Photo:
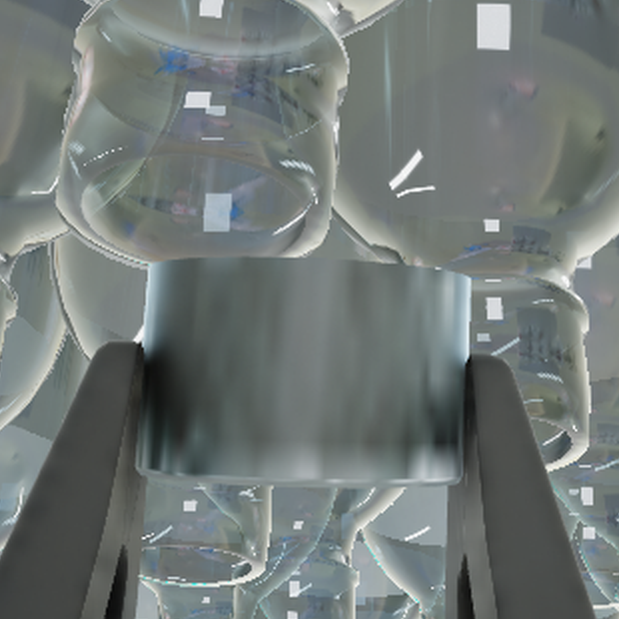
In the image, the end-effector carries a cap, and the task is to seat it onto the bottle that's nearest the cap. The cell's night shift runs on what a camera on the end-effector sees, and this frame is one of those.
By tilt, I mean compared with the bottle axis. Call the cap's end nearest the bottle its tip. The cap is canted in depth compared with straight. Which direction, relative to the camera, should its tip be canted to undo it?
Away from the camera
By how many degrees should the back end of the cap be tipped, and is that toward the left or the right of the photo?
2°, toward the left.
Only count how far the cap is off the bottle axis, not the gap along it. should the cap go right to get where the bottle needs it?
no
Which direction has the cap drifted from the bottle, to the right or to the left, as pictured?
It has drifted to the right.
